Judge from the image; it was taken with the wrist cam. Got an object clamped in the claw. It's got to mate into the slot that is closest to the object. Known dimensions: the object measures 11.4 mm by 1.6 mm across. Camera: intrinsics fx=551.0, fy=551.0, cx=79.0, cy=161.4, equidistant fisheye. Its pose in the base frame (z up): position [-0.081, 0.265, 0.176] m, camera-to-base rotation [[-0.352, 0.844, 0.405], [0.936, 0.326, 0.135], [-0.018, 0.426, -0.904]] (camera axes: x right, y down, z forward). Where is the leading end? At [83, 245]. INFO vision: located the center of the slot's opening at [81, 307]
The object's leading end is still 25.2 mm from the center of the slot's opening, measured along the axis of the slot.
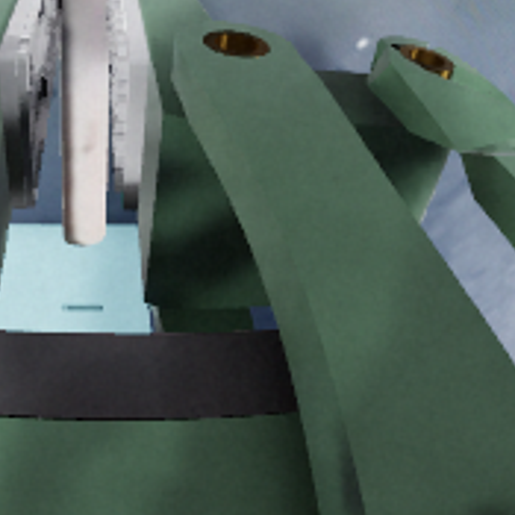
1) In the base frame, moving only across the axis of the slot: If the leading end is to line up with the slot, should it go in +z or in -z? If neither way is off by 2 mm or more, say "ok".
-z
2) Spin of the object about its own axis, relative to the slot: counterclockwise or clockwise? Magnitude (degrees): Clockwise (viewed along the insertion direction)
Hard to tell from this view: somewhere between 2° counterclockwise and 31° counterclockwise. A closer look or another angle would help.
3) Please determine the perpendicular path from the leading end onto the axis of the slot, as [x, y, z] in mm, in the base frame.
[0.2, -0.6, -3.4]
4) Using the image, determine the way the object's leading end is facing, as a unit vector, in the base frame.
[0.94, 0.35, 0.00]
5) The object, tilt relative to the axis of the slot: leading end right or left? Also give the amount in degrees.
0°
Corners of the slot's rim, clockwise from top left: [61, 304], [102, 304], [103, 310], [60, 310]
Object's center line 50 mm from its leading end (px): [84, 65]
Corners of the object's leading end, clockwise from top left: [65, 245], [100, 242], [101, 245], [66, 248]
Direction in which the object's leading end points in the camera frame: [0.00, 0.90, 0.43]
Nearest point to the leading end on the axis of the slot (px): [81, 238]
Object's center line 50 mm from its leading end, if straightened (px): [83, 65]
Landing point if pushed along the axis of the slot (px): [83, 314]
